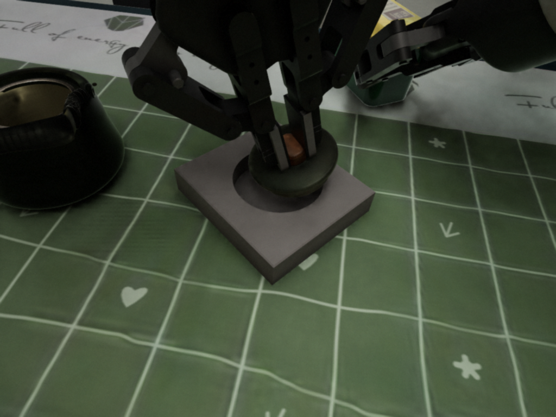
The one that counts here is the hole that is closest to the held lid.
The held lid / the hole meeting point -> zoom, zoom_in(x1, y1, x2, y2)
zoom_in(210, 70, 410, 270)
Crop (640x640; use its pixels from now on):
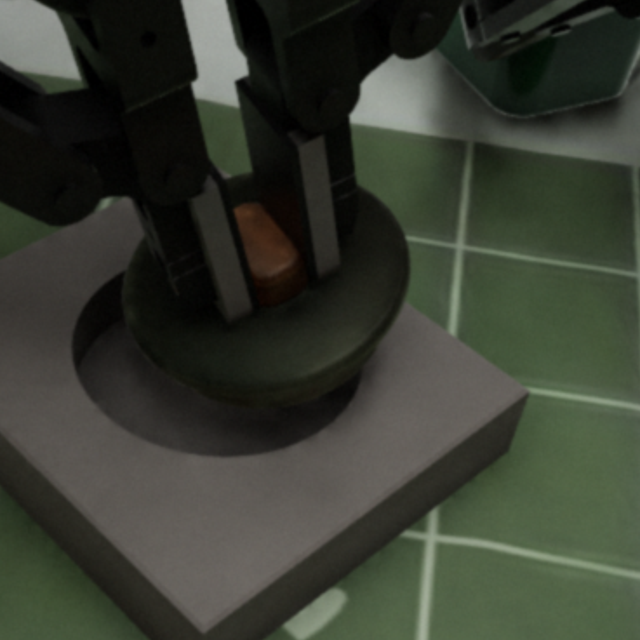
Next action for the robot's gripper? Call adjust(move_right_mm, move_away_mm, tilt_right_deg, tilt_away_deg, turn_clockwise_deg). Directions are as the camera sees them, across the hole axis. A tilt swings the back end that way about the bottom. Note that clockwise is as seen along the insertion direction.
adjust(-11.0, -3.0, 14, 8, 0)
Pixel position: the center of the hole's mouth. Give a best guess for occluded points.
[218, 345]
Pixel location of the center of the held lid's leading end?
[273, 315]
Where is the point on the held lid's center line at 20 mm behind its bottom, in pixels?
[257, 250]
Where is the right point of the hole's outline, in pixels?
[363, 359]
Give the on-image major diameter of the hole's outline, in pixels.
292 px
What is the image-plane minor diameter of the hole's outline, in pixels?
205 px
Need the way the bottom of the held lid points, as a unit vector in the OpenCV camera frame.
[0.20, 0.55, 0.81]
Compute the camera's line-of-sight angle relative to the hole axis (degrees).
45.6°
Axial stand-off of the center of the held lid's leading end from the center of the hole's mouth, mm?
7.6 mm
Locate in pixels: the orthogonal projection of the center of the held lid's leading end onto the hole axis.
[220, 319]
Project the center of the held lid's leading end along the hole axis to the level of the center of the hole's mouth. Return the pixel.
[270, 340]
